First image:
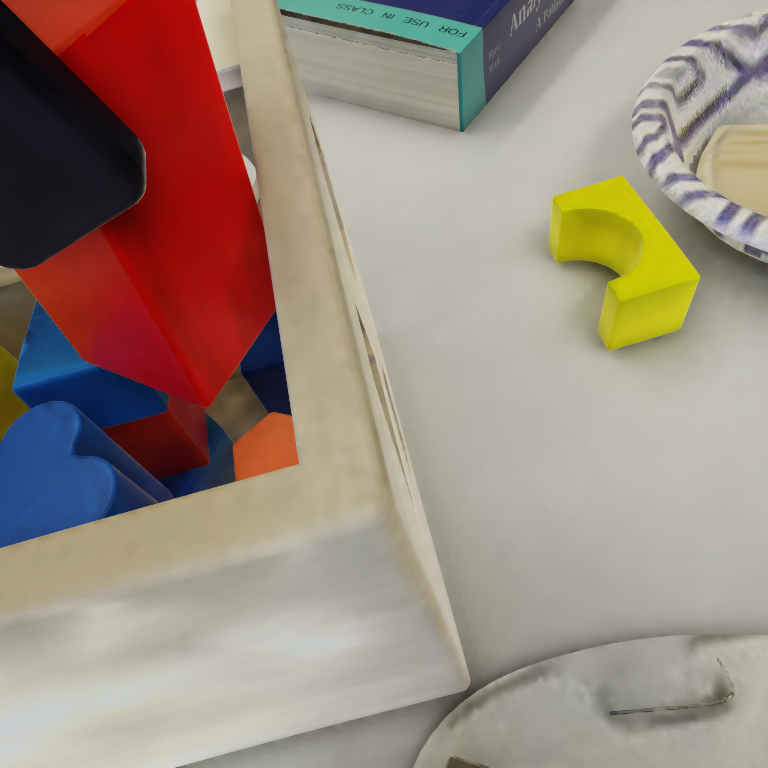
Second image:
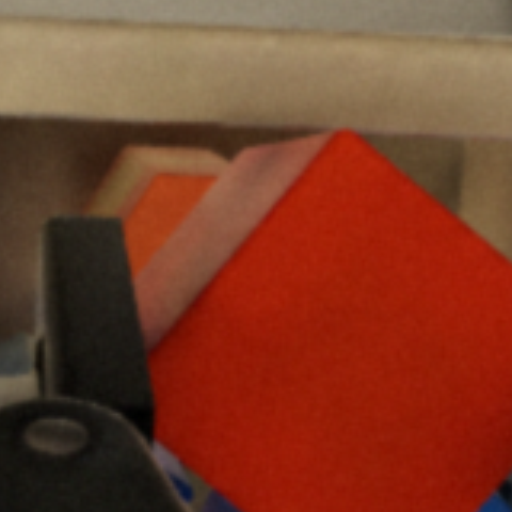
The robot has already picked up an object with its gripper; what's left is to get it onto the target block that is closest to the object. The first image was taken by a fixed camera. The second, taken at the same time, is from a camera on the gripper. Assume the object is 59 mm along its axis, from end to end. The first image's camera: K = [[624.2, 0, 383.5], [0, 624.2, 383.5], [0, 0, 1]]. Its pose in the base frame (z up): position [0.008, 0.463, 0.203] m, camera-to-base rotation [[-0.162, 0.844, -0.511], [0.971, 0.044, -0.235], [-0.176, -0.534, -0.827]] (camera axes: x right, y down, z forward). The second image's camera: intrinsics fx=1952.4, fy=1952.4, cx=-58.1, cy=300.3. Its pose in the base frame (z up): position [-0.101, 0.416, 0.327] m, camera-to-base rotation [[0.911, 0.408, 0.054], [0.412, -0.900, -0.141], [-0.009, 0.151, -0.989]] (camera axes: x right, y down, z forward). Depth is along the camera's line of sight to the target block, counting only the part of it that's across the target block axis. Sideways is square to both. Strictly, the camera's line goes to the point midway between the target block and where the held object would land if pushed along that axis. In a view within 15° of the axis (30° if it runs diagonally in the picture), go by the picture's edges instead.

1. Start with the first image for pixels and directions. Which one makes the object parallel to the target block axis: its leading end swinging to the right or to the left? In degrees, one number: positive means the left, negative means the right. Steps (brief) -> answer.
Leading end at (188, 328)
50 mm back along its center line: (54, 75)
If it were straight, that would be at (15, 86)
The difference has a component of 38.7 px to the right
At about 8.12 px/mm, that's 38.7 / 8.12 = 4.8 mm
Its rear end leans asin(4.8 / 50) = 6° that way, so its leading end points to the left
So: -6
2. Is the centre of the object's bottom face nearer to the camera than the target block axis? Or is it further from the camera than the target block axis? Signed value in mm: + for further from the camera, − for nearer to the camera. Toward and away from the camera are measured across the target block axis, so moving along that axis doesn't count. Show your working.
Leading end at (188, 328), target block at (277, 453)
Gap along the axis ≈ 54.3 mm
Pushed straight on, it lands at (277, 453)
Its miss has a component of 0.6 px further from the camera
Scale that way ≈ 3.18 px/mm
Offset = 0.6 / 3.18 = 0.2 mm
So: 0.2
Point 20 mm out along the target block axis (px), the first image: (250, 416)
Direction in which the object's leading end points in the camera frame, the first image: [0.08, 0.56, 0.82]
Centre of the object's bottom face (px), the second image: (261, 328)
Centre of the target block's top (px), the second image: (202, 264)
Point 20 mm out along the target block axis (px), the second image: (222, 284)
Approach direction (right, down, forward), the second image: [0.01, -0.15, 0.99]
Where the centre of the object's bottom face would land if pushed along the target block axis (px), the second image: (201, 263)
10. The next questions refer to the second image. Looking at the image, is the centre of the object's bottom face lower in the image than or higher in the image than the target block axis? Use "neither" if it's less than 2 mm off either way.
neither
